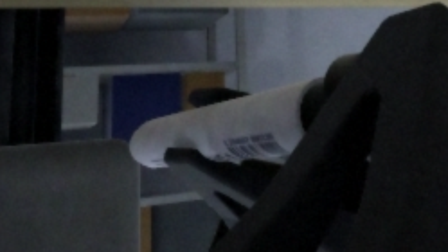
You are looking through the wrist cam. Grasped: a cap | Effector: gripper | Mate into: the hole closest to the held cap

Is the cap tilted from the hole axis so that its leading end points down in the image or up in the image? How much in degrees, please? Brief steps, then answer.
Leading end at x=349, y=86
10 mm back along its center line: x=378, y=85
If it were straight, that would be at x=380, y=79
The difference has a component of 5.7 px down in the image
At about 5.84 px/mm, that's 5.7 / 5.84 = 1.0 mm
Its back end leans asin(1.0 / 10) = 6° that way, so its leading end points up in the image
Answer: up, 6°
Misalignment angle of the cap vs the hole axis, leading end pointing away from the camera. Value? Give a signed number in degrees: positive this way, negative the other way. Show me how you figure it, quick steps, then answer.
Leading end at x=349, y=86
10 mm back along its center line: x=378, y=85
If it were straight, that would be at x=380, y=79
The difference has a component of 2.6 px closer to the camera
At about 4.63 px/mm, that's 2.6 / 4.63 = 0.6 mm
Its back end leans asin(0.6 / 10) = 3° that way, so its leading end points farther from the camera
Answer: 3
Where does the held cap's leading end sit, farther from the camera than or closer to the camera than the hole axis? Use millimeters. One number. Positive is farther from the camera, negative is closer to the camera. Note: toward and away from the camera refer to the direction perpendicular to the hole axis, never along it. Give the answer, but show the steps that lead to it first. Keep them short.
Leading end at x=349, y=86, hole at x=327, y=113
Gap along the axis ≈ 8.7 mm
Pushed straight in, it lands at x=325, y=91
Its miss has a component of 1.5 px farther from the camera
Scale that way ≈ 4.41 px/mm
Offset = 1.5 / 4.41 = 0.3 mm
Answer: 0.3
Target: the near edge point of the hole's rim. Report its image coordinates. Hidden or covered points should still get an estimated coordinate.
x=300, y=118
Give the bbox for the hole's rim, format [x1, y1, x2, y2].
[300, 82, 353, 145]
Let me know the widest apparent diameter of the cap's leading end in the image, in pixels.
65 px
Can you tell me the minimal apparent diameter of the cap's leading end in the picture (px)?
54 px
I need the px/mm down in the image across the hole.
5.3
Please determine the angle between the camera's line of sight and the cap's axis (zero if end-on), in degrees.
31°
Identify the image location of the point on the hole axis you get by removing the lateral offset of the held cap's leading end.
x=352, y=109
